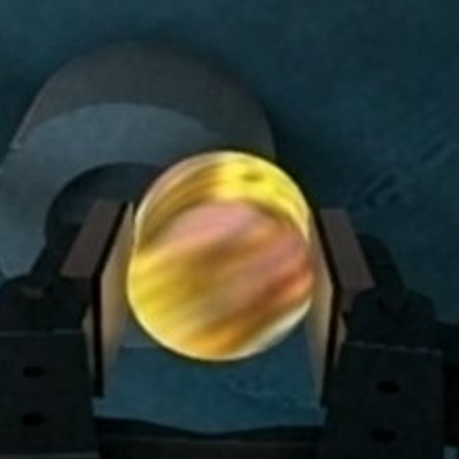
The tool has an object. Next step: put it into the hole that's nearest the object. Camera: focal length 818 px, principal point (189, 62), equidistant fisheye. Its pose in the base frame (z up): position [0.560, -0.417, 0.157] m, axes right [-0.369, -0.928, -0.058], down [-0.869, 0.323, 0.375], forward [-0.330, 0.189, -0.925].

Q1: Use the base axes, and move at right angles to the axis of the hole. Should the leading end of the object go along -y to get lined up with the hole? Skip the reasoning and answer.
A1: No

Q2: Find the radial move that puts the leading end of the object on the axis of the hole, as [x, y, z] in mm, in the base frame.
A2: [-3.6, 23.3, 0.0]

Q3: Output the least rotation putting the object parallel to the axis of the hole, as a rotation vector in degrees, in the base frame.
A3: [-2, -5, 0]

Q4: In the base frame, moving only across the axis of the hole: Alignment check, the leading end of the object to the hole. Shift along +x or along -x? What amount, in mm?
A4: 4 mm -x

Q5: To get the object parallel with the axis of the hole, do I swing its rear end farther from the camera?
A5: Yes

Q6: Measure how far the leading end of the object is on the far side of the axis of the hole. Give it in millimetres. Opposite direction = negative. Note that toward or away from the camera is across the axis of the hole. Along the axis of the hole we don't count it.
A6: -14

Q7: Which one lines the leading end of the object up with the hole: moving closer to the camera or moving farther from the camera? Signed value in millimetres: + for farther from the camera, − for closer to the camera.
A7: 14
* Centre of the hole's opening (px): (130, 238)
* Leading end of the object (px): (221, 230)
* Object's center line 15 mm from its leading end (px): (219, 268)
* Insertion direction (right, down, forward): [0.06, -0.38, 0.93]
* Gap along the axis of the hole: 13 mm
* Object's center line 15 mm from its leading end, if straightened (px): (220, 274)
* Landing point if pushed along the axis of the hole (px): (223, 196)
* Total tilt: 5°
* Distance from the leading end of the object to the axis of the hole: 24 mm
